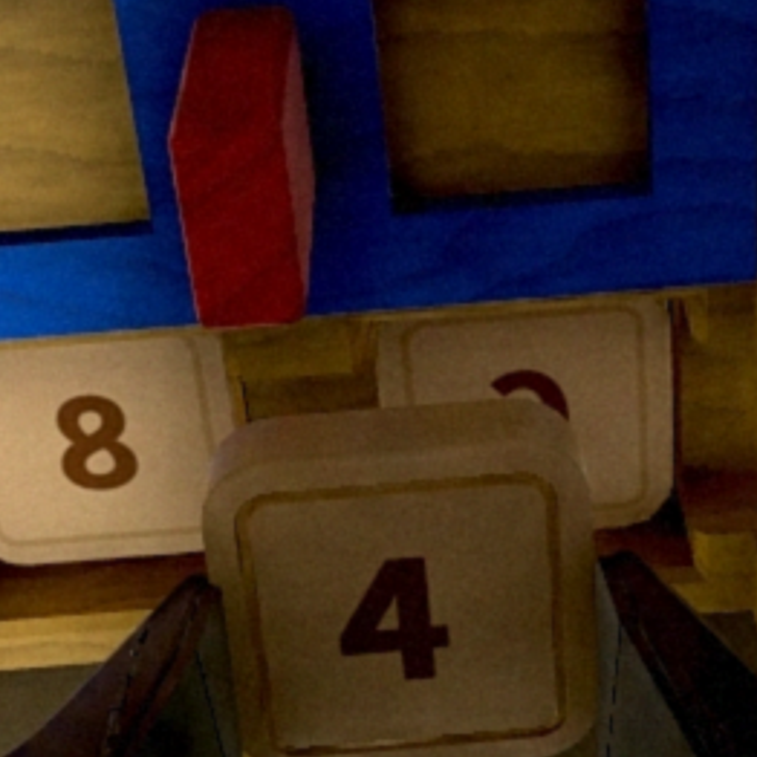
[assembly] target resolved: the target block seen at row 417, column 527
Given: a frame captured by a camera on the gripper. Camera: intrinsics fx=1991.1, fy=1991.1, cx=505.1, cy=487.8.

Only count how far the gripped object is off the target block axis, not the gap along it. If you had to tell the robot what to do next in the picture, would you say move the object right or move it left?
I'd say move it right.
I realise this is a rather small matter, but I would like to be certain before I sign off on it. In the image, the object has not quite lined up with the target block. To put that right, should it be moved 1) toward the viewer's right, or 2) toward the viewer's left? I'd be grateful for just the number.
1
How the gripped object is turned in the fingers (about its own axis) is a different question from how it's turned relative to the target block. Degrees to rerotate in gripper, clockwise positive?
+2°
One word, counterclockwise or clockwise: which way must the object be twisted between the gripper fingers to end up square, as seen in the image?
clockwise
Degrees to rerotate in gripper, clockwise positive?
+2°
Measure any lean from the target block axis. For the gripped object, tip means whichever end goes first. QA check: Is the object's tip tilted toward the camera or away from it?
The tip is tilted 4° away from the camera.
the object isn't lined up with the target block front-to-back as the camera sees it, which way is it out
forward, toward the camera
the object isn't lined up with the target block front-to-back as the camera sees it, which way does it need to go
back, away from the camera
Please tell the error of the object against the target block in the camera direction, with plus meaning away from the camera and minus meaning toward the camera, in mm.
-11.0 mm
